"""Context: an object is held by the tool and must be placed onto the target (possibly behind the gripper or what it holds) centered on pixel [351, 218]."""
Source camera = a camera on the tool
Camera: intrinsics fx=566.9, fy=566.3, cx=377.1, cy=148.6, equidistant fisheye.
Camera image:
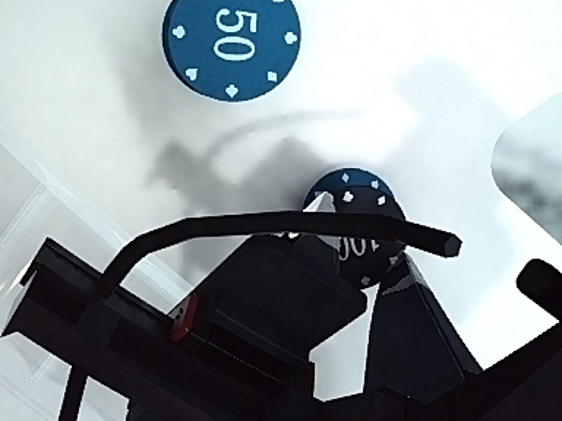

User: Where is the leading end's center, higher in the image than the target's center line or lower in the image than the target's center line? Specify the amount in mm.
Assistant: Lower, 2.0 mm
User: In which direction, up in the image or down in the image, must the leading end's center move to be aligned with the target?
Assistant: Up
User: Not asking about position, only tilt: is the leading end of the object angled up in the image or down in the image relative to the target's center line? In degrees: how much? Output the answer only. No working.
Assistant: Up, 4 deg
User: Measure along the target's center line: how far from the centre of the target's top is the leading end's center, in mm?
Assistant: 23.0 mm
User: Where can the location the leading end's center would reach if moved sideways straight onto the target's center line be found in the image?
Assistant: x=368, y=231
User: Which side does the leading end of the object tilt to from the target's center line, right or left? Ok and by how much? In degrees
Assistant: Left, 3 deg
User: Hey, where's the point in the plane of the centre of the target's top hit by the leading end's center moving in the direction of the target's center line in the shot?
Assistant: x=339, y=223
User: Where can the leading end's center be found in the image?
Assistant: x=354, y=237
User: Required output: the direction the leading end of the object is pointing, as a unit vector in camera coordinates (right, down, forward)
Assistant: [-0.34, -0.16, 0.93]
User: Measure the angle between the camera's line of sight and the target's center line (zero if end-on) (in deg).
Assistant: 19 deg
